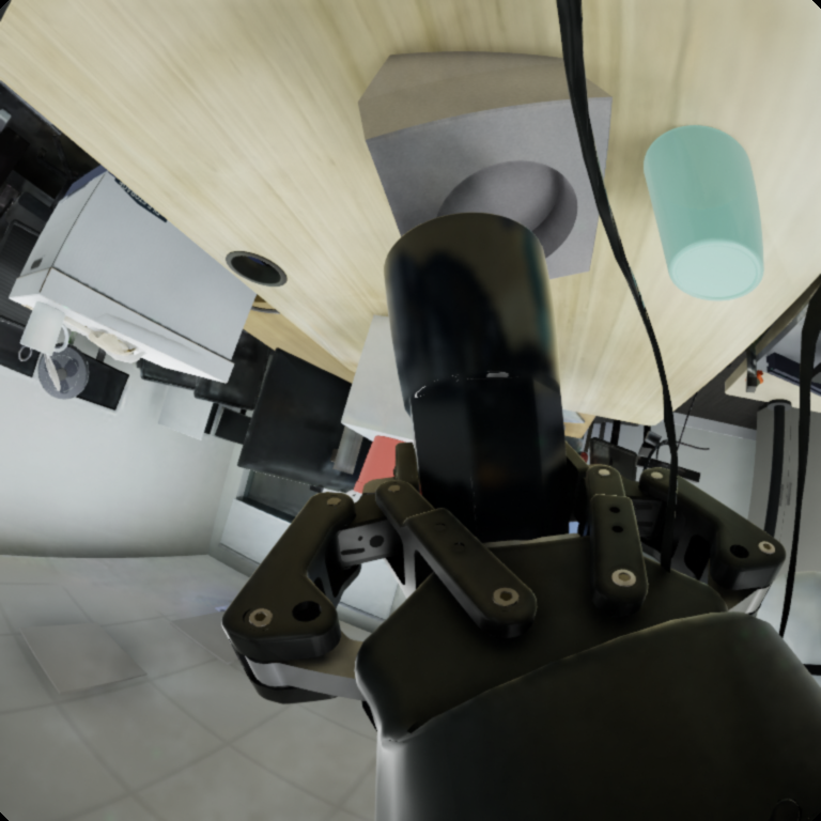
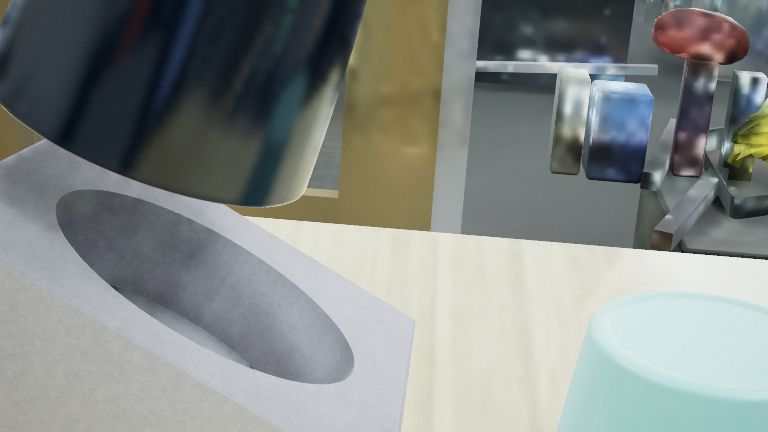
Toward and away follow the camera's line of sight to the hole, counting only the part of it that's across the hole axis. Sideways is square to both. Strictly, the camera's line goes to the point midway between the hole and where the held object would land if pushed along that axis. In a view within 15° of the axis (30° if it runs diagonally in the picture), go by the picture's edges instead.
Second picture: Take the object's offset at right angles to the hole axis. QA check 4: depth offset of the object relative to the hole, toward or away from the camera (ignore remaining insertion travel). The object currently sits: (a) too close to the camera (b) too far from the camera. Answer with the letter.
b
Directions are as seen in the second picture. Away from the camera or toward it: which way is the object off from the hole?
away
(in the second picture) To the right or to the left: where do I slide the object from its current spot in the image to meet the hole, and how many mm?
To the right, 30.0 mm
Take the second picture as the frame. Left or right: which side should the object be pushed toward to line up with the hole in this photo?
right
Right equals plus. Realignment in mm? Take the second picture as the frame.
30.0 mm
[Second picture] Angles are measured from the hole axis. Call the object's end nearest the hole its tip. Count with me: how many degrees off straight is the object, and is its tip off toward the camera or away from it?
4.0 degrees, away from the camera.
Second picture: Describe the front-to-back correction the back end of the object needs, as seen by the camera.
Leaning away from the camera
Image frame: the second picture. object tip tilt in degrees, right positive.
8.0
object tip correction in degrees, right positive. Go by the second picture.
-8.0
